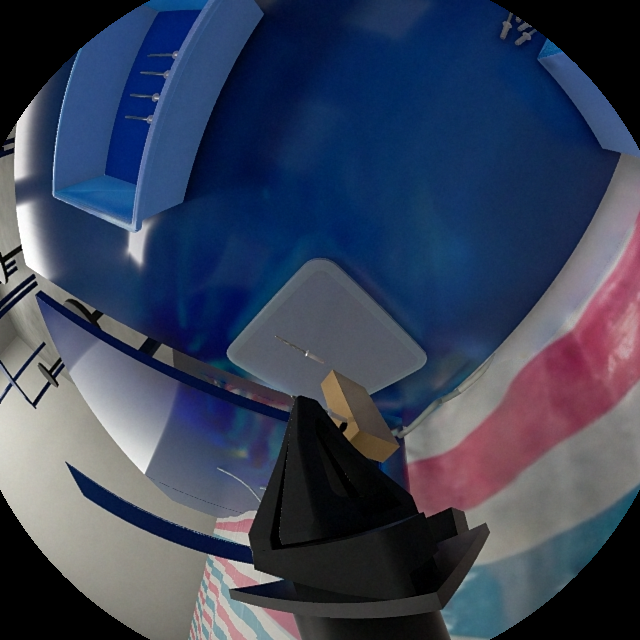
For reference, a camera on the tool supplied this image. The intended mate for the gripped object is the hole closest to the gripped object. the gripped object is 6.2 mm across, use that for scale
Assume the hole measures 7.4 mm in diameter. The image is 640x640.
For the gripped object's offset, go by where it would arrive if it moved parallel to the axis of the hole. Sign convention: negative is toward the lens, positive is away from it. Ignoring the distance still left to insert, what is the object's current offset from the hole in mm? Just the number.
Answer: -3
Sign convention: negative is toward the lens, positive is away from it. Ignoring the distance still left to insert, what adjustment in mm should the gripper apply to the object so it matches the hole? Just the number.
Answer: 3
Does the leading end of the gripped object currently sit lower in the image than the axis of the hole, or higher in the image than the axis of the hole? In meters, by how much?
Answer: Higher, 0.005 m
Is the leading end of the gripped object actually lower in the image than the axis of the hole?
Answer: No
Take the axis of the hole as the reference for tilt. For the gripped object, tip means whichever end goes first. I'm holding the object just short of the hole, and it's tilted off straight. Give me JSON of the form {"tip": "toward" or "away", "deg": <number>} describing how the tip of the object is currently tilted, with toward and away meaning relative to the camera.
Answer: {"tip": "away", "deg": 12.6}
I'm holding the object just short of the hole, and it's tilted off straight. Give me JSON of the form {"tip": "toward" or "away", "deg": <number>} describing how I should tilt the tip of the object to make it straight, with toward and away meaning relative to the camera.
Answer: {"tip": "toward", "deg": 12.6}
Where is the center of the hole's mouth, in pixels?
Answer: [343, 426]
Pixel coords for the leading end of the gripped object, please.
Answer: [346, 420]
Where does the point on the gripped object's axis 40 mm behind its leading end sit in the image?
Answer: [300, 400]
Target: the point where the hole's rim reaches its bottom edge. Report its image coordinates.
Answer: [340, 431]
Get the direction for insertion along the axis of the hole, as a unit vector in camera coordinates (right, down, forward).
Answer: [0.79, 0.53, 0.30]
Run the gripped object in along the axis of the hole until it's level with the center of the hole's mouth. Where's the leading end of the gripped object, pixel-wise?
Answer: [348, 421]
